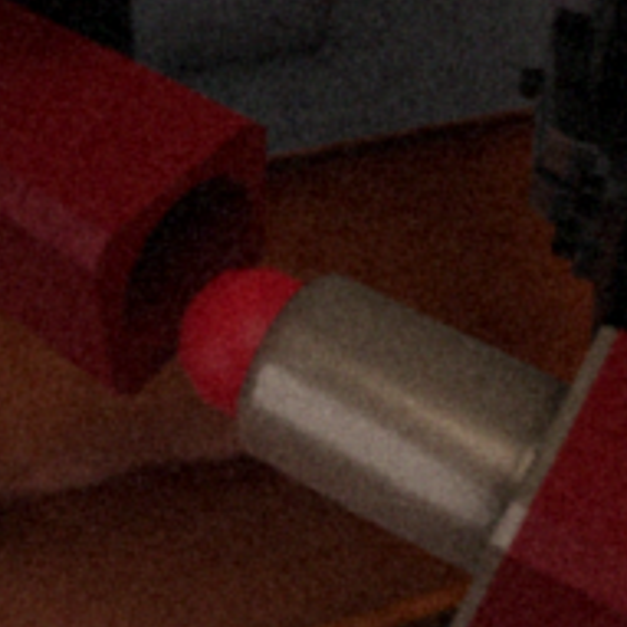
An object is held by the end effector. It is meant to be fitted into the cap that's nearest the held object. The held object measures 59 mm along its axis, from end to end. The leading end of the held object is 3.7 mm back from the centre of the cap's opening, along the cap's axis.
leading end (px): [195, 312]
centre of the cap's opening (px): [190, 263]
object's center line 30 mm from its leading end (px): [533, 485]
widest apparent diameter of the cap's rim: 197 px
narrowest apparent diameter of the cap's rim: 91 px
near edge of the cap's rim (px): [148, 234]
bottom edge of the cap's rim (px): [136, 347]
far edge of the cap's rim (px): [224, 287]
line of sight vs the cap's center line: 63 degrees
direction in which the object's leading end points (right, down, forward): [-0.84, -0.41, 0.35]
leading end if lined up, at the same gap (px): [224, 284]
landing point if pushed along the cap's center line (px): [161, 290]

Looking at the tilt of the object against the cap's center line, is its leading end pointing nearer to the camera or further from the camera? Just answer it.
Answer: nearer

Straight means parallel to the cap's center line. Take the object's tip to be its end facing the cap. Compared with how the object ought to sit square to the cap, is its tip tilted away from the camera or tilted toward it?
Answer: Toward it

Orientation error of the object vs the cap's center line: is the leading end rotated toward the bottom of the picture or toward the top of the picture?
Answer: down

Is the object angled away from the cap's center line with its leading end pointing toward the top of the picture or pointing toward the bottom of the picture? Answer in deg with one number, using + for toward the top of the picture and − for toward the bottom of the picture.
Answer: -5

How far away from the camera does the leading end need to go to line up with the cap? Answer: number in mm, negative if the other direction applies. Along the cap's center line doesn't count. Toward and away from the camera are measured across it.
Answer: 1.7

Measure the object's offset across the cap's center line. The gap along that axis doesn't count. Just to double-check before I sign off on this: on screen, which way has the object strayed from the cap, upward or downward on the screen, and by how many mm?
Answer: Downward, 3.2 mm

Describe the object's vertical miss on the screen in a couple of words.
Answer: Too far down
